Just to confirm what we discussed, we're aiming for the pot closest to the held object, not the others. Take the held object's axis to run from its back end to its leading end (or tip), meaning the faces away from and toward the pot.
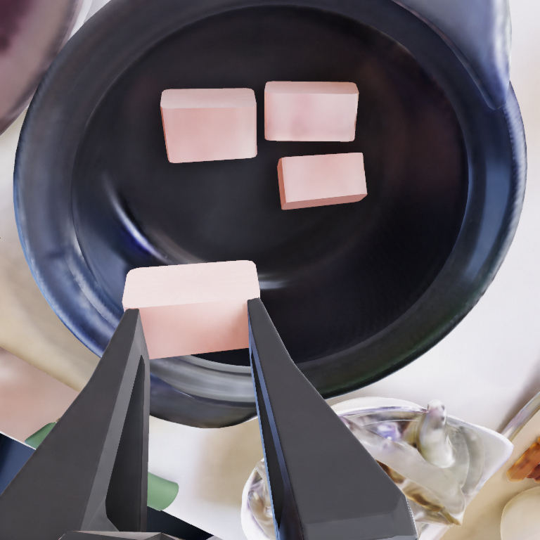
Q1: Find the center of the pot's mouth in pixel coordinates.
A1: [274, 238]

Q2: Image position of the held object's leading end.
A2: [195, 289]

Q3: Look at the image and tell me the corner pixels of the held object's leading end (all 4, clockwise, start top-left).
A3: [129, 268], [252, 258], [255, 308], [141, 318]

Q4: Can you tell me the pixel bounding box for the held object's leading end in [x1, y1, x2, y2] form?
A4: [129, 258, 255, 318]

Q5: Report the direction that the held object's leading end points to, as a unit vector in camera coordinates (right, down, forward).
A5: [-0.12, -0.59, 0.80]

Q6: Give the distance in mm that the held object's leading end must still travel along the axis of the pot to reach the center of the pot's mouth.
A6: 27.3 mm

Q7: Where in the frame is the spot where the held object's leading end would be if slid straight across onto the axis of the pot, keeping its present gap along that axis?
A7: [283, 283]

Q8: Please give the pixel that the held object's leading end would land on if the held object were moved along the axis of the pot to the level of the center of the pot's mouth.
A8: [196, 243]

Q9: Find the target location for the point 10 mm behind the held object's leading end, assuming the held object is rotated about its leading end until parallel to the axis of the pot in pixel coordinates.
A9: [194, 309]

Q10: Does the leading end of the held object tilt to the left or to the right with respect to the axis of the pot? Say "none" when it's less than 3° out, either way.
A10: none

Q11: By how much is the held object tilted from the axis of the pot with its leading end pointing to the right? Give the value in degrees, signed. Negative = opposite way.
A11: -1

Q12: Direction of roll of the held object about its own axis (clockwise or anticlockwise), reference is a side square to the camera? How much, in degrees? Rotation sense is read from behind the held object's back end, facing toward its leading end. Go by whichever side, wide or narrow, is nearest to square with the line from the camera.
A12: 6° anticlockwise

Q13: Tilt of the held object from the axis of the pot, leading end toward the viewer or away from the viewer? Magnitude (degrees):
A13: 1° toward

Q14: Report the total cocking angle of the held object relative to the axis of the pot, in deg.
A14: 1
